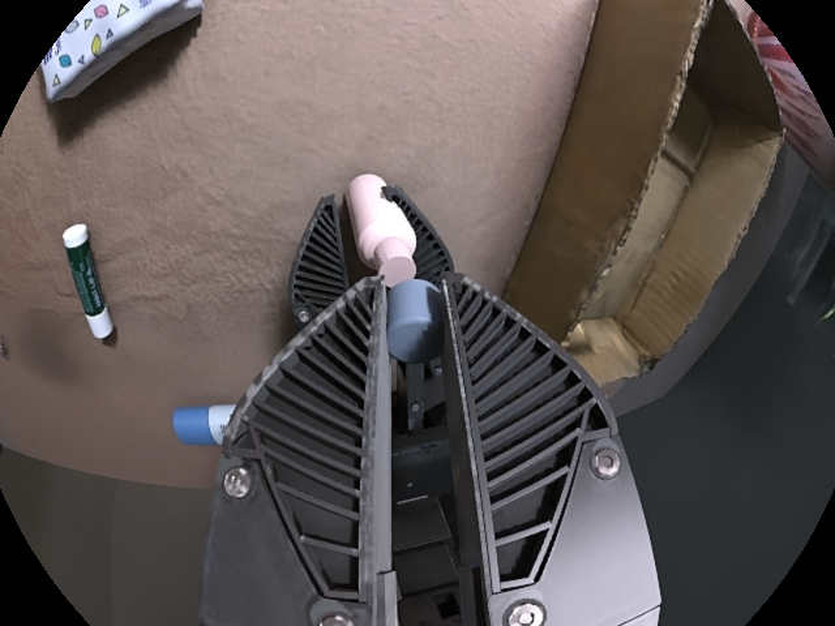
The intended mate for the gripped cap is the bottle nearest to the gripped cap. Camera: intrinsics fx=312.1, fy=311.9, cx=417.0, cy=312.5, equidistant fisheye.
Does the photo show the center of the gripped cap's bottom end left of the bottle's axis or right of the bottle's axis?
Right
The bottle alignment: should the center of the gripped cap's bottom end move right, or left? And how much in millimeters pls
Left, 1 mm
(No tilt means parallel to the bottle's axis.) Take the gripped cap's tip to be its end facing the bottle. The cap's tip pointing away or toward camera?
away
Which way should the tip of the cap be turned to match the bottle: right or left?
Left
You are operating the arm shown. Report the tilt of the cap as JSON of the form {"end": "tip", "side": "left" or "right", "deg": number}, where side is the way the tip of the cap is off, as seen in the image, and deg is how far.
{"end": "tip", "side": "right", "deg": 12}
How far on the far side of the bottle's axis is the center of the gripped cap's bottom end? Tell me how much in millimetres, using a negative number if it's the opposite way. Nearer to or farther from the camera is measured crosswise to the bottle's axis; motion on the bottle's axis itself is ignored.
-2
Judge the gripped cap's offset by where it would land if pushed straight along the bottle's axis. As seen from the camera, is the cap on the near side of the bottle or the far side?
near
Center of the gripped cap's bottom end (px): [413, 301]
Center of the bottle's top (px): [397, 272]
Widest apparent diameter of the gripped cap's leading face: 58 px
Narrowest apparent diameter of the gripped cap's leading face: 45 px
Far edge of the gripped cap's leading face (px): [421, 322]
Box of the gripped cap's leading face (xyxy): [384, 277, 442, 322]
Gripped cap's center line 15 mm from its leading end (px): [416, 343]
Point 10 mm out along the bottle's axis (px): [405, 292]
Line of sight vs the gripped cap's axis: 39°
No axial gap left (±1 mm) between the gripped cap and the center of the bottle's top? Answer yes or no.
No
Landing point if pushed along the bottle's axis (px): [400, 267]
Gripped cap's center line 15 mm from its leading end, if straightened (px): [430, 343]
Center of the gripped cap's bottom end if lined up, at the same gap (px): [411, 307]
